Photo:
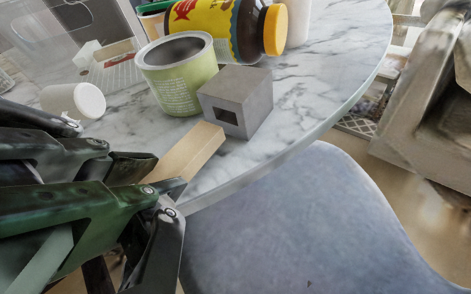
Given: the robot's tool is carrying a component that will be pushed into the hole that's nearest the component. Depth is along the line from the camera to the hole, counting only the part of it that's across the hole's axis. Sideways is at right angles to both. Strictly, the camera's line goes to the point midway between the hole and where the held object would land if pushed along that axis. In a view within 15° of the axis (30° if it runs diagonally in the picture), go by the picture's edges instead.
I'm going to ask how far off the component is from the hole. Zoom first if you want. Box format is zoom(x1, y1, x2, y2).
zoom(130, 80, 260, 210)
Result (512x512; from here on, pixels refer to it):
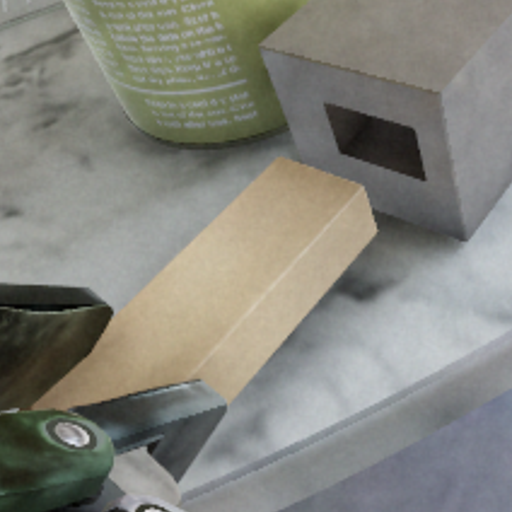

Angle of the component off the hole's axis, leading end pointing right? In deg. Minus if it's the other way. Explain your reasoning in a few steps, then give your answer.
Leading end at (329, 192)
50 mm back along its center line: (170, 360)
If it were straight, that would be at (173, 363)
The difference has a component of 4.1 px left
At about 5.3 px/mm, that's 4.1 / 5.3 = 0.8 mm
Its rear end leans asin(0.8 / 50) = 1° that way, so its leading end points right
=> +1

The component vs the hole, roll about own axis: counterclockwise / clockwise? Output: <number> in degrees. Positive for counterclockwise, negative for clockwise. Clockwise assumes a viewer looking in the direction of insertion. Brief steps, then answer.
Across its leading end, its midline runs from (288, 177) to (372, 208)
Matched to the hole, that would run from (288, 177) to (372, 209)
So it's rolled about 0°
=> 0

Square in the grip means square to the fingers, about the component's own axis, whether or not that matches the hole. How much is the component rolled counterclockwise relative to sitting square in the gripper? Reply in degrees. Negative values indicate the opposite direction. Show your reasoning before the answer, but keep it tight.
Across its leading end, its midline runs from (288, 177) to (372, 208)
Square in the fingers, that would run from (285, 164) to (373, 221)
So it's rolled about 20° counterclockwise
=> +20

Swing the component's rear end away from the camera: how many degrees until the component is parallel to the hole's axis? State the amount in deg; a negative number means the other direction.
0

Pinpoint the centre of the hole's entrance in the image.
(374, 141)

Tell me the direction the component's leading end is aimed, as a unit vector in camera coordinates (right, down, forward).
[0.55, -0.68, 0.48]

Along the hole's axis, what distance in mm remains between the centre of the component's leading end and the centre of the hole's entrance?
16.9 mm

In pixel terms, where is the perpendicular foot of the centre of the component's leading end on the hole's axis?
(331, 189)

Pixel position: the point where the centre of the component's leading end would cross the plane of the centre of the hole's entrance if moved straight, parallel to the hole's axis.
(372, 145)
